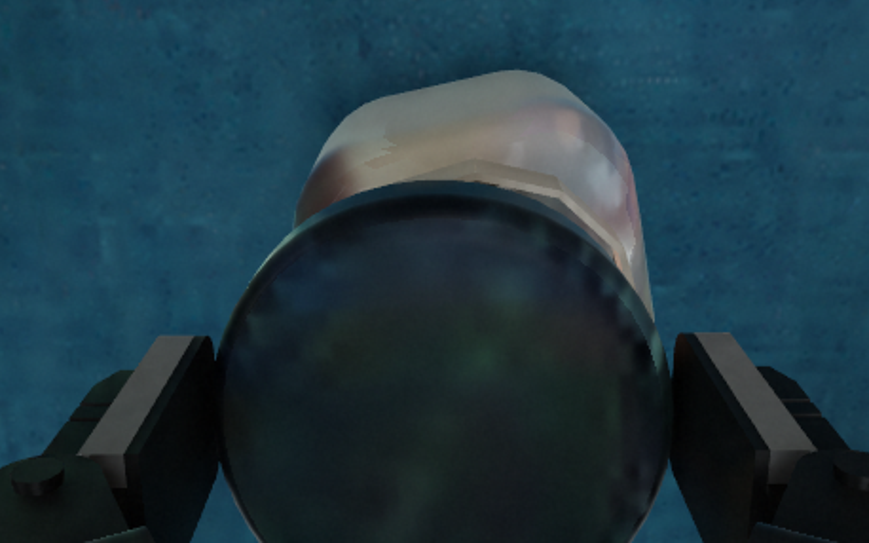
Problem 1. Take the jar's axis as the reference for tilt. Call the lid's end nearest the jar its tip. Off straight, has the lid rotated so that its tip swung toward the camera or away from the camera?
Away from the camera
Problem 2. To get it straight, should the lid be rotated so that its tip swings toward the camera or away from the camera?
Toward the camera
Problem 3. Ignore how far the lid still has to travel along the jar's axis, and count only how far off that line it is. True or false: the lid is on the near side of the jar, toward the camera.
True
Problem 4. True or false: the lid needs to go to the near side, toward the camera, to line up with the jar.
False
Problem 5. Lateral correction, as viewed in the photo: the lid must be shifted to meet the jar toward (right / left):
Right
